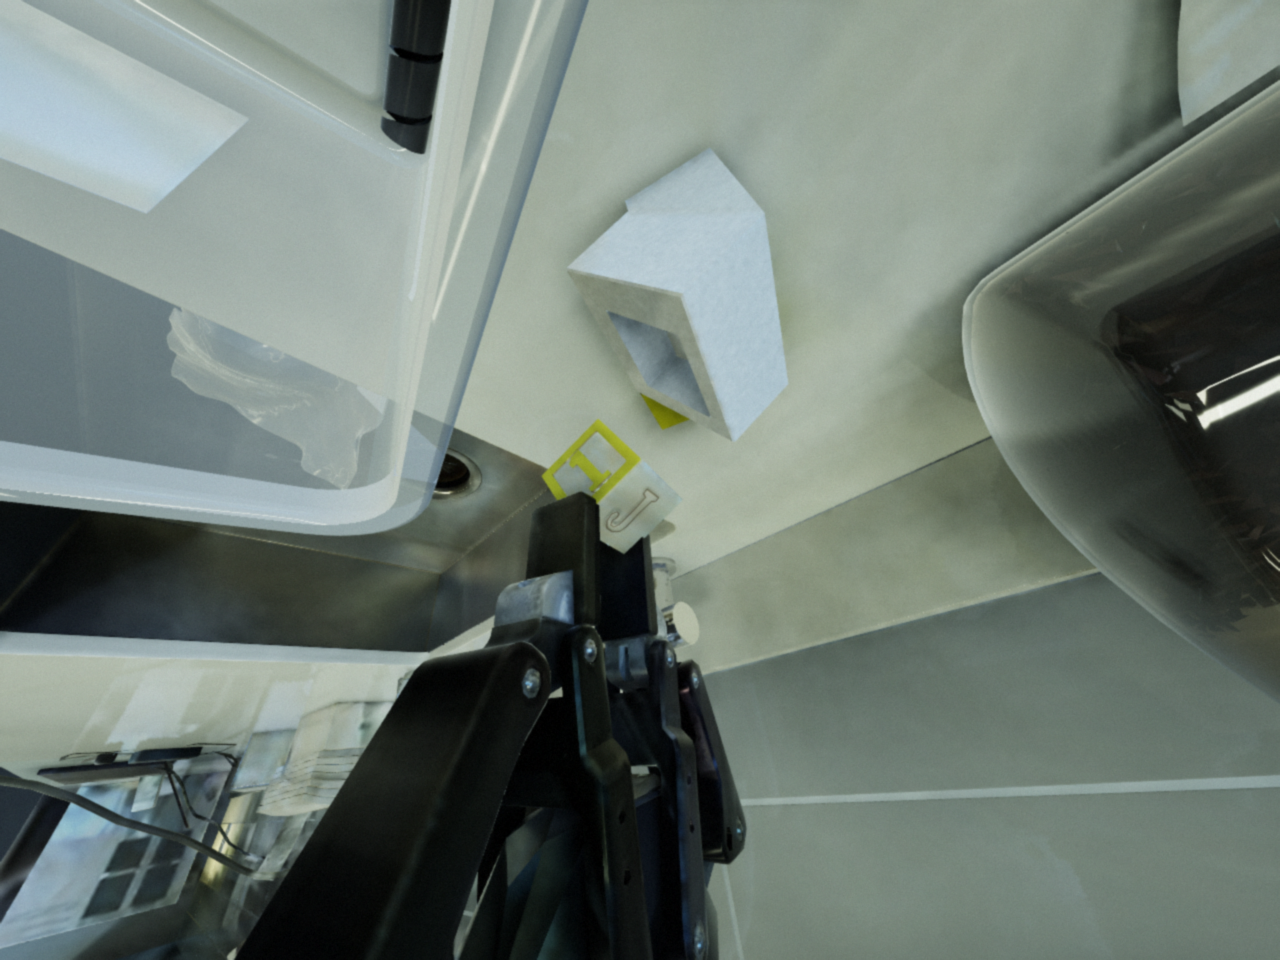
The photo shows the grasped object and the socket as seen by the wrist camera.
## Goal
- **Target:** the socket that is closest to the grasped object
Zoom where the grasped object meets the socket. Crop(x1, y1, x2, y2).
crop(480, 220, 820, 560)
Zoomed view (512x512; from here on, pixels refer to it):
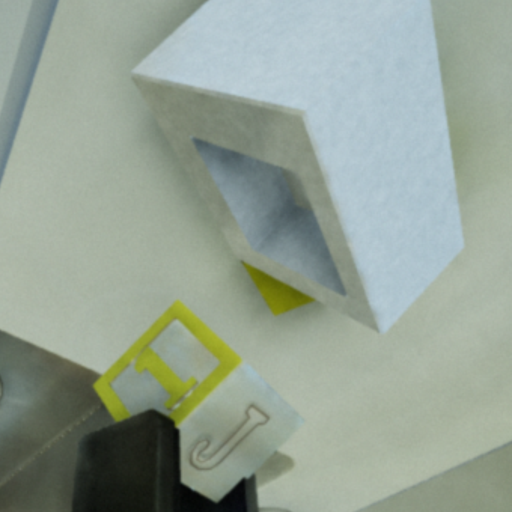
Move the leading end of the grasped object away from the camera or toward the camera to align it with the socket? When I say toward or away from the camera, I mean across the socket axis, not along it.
toward
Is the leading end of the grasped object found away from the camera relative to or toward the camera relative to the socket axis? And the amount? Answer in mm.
10 mm away
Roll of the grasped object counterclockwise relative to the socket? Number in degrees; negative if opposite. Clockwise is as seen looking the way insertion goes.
+3
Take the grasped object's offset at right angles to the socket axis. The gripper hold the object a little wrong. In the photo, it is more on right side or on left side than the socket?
Right side
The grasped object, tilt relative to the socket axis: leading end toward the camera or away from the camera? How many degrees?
9° toward
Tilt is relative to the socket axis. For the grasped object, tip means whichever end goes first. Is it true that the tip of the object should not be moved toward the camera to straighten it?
Yes
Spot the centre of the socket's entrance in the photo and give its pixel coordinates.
(270, 218)
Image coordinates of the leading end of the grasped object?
(242, 360)
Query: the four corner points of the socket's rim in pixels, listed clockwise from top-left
(189, 136), (297, 171), (348, 298), (252, 250)
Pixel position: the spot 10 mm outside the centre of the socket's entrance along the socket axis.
(239, 249)
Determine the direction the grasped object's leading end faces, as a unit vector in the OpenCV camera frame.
[0.69, -0.72, -0.03]
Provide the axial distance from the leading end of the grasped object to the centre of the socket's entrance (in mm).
26
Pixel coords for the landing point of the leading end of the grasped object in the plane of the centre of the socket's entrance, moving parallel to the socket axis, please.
(314, 285)
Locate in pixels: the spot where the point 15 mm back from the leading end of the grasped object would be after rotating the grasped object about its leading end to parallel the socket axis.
(198, 406)
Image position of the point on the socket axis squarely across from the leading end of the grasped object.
(190, 299)
